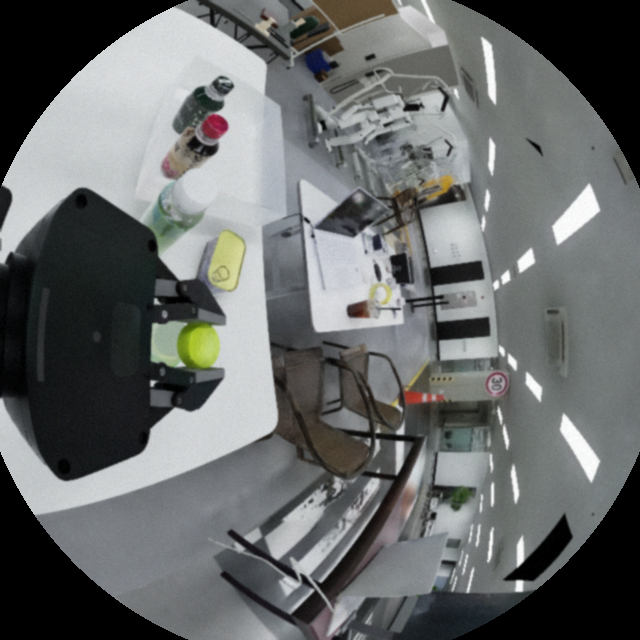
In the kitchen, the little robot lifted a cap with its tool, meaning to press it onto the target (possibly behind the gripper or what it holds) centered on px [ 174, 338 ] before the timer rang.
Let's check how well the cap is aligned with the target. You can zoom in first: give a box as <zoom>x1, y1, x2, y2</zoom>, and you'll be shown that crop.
<zoom>130, 290, 230, 390</zoom>
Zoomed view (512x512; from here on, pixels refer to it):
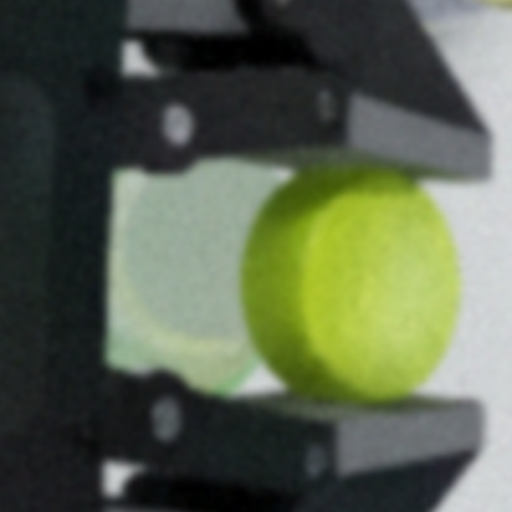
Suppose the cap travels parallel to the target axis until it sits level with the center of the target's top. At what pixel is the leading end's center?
(284, 285)
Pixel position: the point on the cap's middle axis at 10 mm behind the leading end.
(379, 285)
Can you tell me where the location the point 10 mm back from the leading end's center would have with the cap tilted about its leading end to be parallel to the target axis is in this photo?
(363, 283)
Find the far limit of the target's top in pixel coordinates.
(309, 242)
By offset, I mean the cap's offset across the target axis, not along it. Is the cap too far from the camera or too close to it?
Too far from the camera, by 8.5 mm.
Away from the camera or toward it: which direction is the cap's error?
Away from the camera.
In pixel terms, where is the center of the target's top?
(228, 246)
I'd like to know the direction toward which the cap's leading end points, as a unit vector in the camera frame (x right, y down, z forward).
[-0.95, 0.05, 0.32]
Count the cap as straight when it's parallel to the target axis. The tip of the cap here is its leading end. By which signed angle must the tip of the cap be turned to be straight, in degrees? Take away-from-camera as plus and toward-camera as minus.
+15°
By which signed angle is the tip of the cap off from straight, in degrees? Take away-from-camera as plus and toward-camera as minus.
-15°
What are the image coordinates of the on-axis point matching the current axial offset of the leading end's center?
(269, 242)
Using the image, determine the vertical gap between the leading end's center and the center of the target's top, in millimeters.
15.2 mm
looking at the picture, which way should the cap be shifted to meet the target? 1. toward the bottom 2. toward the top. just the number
2
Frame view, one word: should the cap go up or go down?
up
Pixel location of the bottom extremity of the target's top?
(235, 341)
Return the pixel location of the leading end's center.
(329, 284)
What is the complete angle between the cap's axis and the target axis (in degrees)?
15°
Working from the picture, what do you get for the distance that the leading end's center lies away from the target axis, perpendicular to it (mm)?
10.3 mm
